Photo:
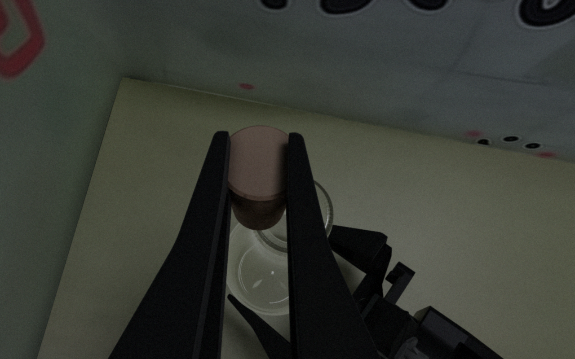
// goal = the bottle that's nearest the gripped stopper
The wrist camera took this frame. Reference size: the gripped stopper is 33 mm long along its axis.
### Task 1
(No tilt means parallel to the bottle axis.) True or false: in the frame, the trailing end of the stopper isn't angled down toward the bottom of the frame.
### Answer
True
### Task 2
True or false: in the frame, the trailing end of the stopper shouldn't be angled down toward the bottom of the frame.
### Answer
False
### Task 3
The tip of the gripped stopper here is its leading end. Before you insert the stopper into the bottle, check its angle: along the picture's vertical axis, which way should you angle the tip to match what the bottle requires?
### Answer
Up
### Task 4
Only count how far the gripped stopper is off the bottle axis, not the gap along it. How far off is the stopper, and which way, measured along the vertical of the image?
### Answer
1 mm toward the top
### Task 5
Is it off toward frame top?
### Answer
Yes
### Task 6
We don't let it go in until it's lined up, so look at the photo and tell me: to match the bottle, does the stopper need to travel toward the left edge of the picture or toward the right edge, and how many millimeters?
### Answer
Toward the right edge, 12 mm
